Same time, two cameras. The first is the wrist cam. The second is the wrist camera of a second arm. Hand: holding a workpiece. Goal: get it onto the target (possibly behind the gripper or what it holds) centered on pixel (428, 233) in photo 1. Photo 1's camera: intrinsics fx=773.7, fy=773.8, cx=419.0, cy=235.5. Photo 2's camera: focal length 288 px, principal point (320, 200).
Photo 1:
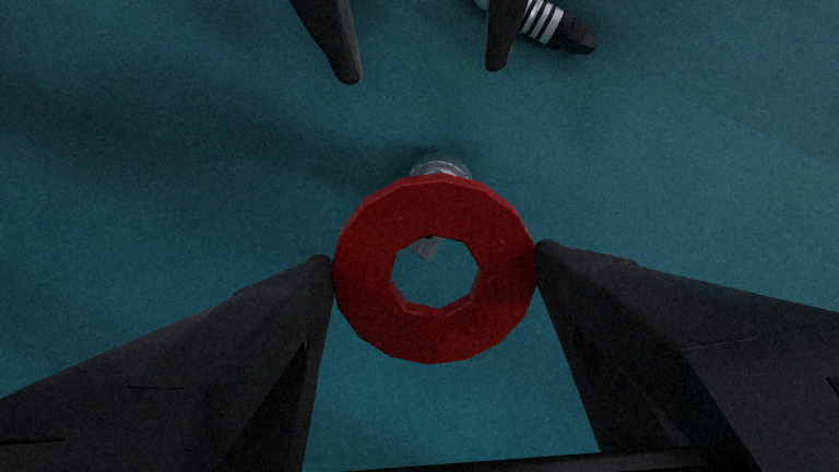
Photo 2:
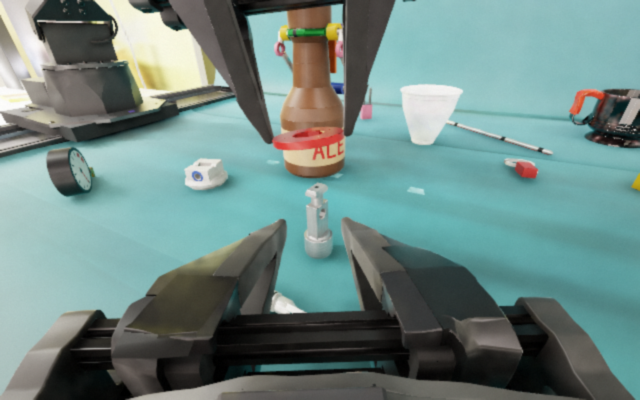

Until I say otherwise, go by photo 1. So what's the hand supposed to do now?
Tilt the workpiece's rear end 7.2 degrees left and 5.4 degrees closer to the camera, pivoting on its leading end. Shift the workpiece 3.0 mm left and 3.2 mm farther from the camera. Then push it straight on.
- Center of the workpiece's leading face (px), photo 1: (433, 267)
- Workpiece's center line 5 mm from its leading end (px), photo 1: (434, 278)
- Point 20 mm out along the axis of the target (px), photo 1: (422, 258)
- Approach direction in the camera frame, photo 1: [0.08, -0.30, 0.95]
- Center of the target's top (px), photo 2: (316, 187)
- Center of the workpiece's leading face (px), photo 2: (308, 141)
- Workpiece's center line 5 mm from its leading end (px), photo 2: (307, 133)
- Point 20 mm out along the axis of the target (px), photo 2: (315, 159)
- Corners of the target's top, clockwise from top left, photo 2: (306, 189), (317, 181), (326, 184), (315, 192)
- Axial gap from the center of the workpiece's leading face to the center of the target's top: 32.9 mm
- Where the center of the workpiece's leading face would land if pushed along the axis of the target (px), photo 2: (311, 188)
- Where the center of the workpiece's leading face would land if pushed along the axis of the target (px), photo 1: (442, 224)
